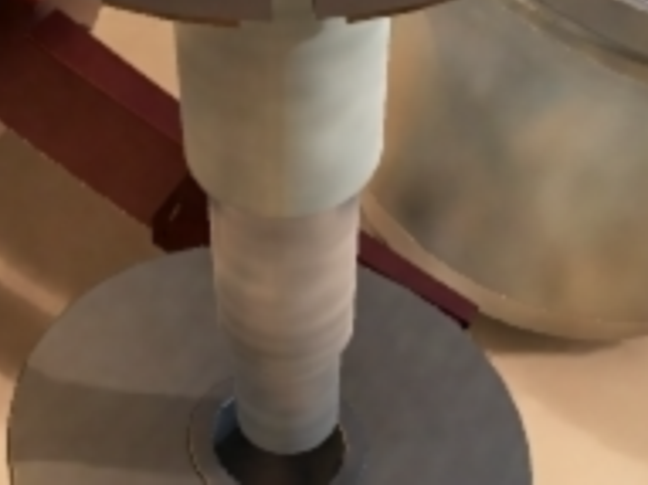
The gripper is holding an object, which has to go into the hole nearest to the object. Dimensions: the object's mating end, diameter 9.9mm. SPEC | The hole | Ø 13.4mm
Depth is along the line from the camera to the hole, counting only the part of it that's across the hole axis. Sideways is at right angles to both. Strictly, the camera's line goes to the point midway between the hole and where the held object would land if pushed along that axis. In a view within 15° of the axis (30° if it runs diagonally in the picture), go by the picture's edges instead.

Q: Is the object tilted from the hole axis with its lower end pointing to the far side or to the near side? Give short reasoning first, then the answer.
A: Lower end at (287, 416)
50 mm back along its center line: (282, 99)
If it were straight, that would be at (422, 102)
The difference has a component of 36.1 px to the near side
At about 9.33 px/mm, that's 36.1 / 9.33 = 3.9 mm
Its rear end leans asin(3.9 / 50) = 4° that way, so its lower end points to the far side
=> far side

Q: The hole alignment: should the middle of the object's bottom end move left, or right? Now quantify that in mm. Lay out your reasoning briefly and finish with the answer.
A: Lower end at (287, 416), hole at (279, 441)
Gap along the axis ≈ 5.7 mm
Pushed straight in, it lands at (276, 441)
Its miss has a component of 2.8 px left
Scale that way ≈ 9.63 px/mm
Offset = 2.8 / 9.63 = 0.3 mm
=> 0.3 mm right

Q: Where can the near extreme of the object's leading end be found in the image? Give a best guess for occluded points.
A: (269, 455)

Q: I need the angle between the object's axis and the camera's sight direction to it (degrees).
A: 29

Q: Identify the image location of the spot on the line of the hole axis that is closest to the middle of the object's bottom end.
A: (290, 417)

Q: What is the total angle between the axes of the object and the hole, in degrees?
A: 12
